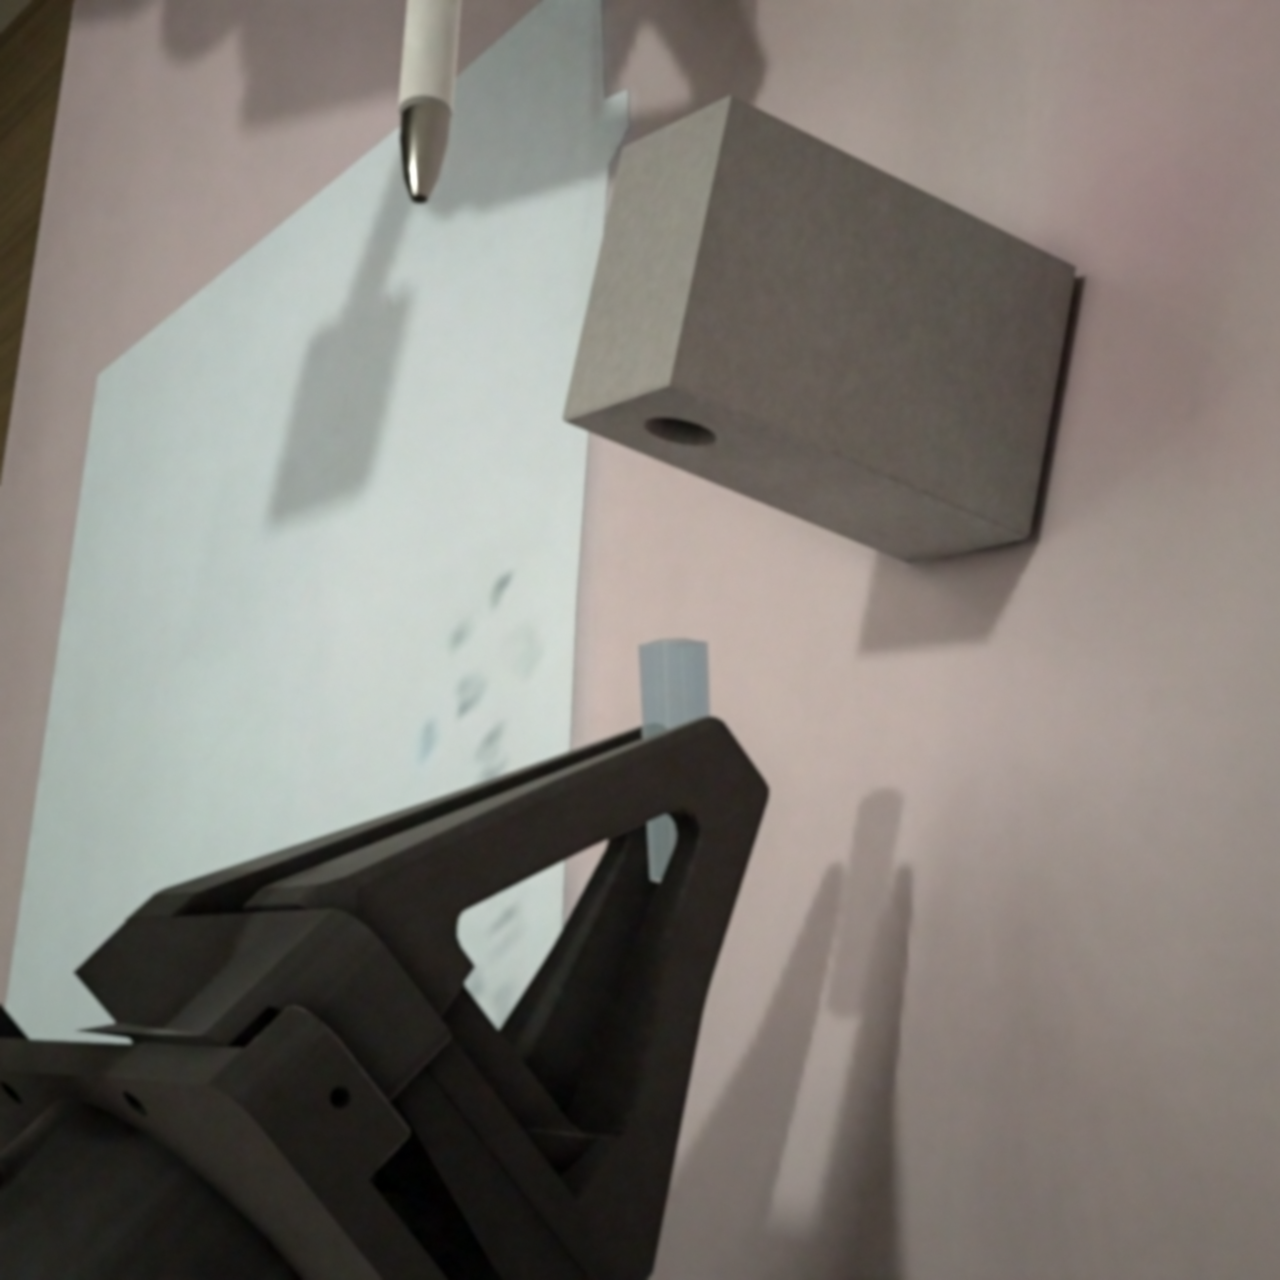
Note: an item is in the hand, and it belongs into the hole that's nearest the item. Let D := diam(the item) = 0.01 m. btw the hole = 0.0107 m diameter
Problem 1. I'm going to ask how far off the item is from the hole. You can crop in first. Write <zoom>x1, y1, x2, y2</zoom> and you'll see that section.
<zoom>430, 220, 950, 740</zoom>
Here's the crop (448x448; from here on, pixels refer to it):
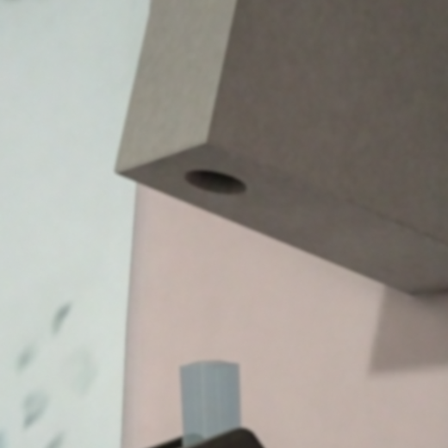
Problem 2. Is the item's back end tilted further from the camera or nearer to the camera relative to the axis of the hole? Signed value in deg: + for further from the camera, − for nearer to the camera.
9
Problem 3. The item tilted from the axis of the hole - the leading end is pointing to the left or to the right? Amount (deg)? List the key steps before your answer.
Leading end at (209, 362)
10 mm back along its center line: (212, 423)
If it were straight, that would be at (197, 420)
The difference has a component of 15.2 px to the right
At about 6.12 px/mm, that's 15.2 / 6.12 = 2.5 mm
Its back end leans asin(2.5 / 10) = 14° that way, so its leading end points to the left
Answer: left, 14°
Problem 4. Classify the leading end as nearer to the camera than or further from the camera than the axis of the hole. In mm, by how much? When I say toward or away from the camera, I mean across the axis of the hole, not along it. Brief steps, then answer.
Leading end at (209, 362), hole at (215, 182)
Gap along the axis ≈ 27.6 mm
Pushed straight in, it lands at (242, 205)
Its miss has a component of 17.5 px further from the camera
Scale that way ≈ 1.97 px/mm
Offset = 17.5 / 1.97 = 8.9 mm
Answer: further, 8.9 mm
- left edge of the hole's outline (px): (183, 175)
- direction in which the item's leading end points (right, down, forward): [-0.04, -0.99, 0.09]
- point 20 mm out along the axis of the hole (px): (191, 297)
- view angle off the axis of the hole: 71°
